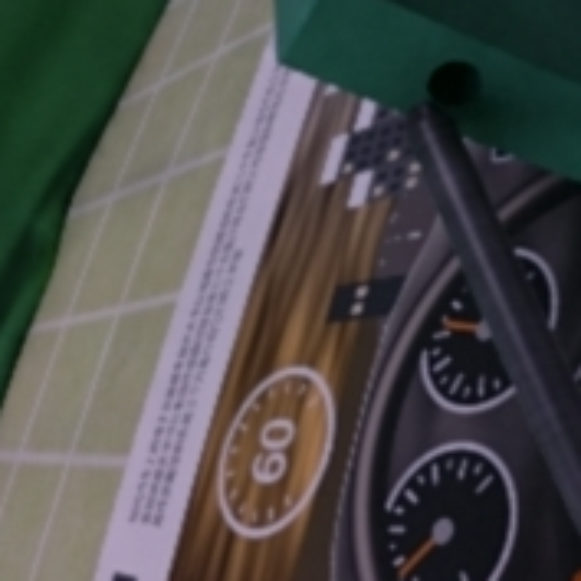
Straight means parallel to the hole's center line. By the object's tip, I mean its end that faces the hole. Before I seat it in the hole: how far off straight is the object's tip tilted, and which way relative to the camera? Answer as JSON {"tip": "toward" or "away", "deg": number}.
{"tip": "toward", "deg": 12}
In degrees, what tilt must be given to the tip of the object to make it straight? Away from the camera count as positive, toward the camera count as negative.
+12°
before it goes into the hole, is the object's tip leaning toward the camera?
yes
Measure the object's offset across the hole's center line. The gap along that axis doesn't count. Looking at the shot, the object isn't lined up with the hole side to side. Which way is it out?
Left
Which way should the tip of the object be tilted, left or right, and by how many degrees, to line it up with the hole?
Right, 8 degrees
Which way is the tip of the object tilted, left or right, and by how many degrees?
Left, 8 degrees
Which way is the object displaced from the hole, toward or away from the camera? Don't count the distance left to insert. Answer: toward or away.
away
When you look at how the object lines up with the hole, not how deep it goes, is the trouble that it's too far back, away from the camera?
Yes
